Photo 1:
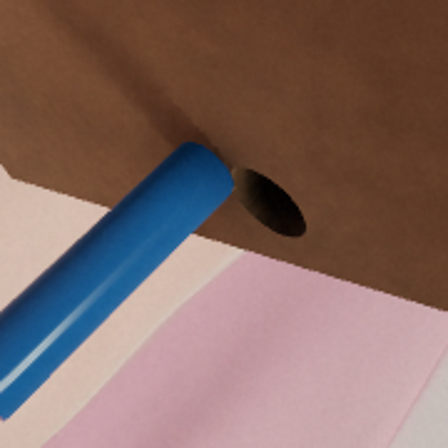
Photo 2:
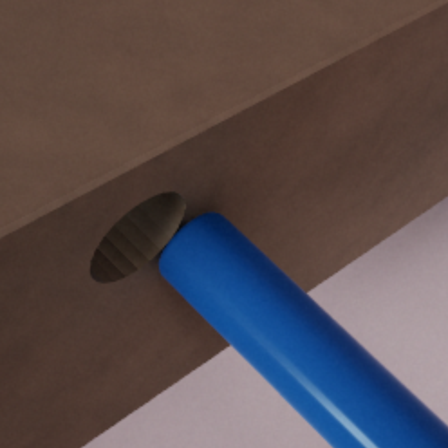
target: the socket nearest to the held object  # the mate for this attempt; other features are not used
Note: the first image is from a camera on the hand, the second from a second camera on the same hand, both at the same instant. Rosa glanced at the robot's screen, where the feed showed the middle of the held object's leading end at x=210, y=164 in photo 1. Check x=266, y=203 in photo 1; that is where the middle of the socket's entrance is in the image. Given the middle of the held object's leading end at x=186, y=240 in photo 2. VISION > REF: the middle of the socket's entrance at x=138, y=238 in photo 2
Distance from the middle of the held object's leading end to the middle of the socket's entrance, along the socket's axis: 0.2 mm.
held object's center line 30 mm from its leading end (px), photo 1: x=39, y=329
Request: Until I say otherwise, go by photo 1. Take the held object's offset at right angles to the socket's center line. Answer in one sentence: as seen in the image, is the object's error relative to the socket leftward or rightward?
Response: Its error is leftward.
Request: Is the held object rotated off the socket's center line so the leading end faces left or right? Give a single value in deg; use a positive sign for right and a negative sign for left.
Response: 1
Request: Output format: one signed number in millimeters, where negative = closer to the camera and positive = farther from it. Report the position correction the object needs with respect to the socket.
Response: -2.7
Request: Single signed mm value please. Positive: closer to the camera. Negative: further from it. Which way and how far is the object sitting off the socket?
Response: -2.7
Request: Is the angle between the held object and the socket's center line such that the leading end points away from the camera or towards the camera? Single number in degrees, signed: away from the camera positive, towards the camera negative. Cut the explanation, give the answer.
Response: -1
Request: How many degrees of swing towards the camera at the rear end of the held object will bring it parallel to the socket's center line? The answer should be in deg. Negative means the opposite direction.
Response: 1
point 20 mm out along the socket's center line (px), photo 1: x=156, y=317
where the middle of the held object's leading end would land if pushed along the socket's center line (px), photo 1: x=210, y=163
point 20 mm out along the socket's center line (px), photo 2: x=284, y=384
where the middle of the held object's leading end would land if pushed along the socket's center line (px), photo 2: x=185, y=238
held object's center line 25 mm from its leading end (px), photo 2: x=360, y=408
